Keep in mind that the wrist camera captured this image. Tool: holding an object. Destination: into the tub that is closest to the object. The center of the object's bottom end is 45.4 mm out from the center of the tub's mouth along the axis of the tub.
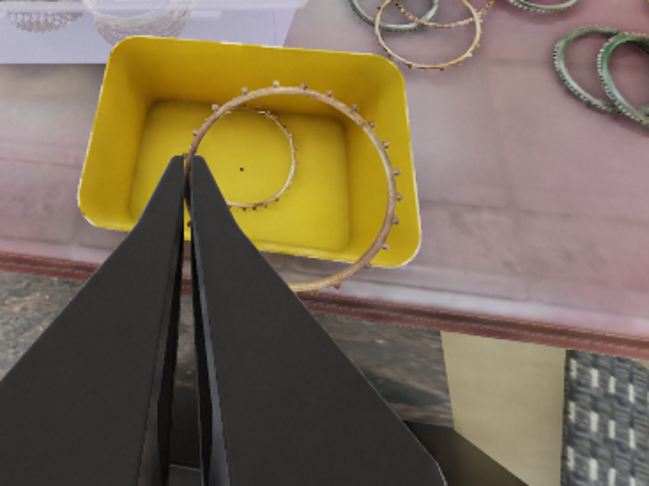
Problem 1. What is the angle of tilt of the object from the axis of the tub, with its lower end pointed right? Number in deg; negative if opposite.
7
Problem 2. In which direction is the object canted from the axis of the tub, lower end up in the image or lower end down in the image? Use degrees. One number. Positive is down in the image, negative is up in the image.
-28
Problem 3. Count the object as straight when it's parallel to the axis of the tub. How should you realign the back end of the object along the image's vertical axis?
Tilt it up
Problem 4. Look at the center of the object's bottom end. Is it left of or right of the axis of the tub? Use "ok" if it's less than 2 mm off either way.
Right
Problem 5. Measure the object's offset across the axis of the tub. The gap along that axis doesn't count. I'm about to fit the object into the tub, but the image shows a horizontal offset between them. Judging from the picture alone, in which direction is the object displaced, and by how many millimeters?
Right, 7.1 mm.
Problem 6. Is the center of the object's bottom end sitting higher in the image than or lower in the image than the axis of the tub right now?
Lower
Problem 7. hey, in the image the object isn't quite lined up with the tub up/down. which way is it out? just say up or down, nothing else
down
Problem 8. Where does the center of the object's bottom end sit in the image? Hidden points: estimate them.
x=284, y=187
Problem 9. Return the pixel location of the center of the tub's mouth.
x=244, y=134
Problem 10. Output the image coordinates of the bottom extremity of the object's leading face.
x=295, y=292
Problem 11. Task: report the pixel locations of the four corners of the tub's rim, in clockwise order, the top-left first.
x=116, y=36, x=399, y=58, x=420, y=269, x=73, y=220
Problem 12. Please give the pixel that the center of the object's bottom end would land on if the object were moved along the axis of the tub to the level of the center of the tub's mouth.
x=268, y=207
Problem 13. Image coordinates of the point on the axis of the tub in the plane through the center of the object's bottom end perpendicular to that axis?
x=250, y=92
